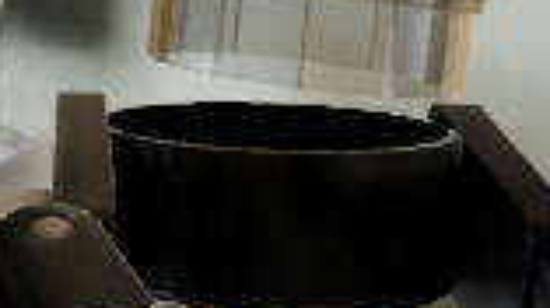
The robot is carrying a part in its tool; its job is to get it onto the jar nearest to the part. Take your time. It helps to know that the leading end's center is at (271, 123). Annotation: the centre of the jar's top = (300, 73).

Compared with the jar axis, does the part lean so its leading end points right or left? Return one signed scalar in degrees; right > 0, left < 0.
-5
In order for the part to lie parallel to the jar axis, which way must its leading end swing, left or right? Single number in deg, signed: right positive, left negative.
5
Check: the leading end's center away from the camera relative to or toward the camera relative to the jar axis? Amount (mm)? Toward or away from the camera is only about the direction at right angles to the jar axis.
Unclear from this view: somewhere between 9 mm toward and 15 mm away. I'd look again from closer, or from another side.
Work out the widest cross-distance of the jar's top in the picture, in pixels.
316 px
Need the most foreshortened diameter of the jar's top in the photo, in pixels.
27 px
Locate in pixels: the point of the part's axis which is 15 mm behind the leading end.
(269, 231)
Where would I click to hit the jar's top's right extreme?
(462, 94)
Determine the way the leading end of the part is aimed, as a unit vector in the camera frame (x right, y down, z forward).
[0.01, -1.00, -0.01]
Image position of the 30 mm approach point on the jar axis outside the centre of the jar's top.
(276, 284)
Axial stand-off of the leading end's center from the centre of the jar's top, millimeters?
7 mm
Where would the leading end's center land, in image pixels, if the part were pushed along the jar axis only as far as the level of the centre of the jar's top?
(277, 73)
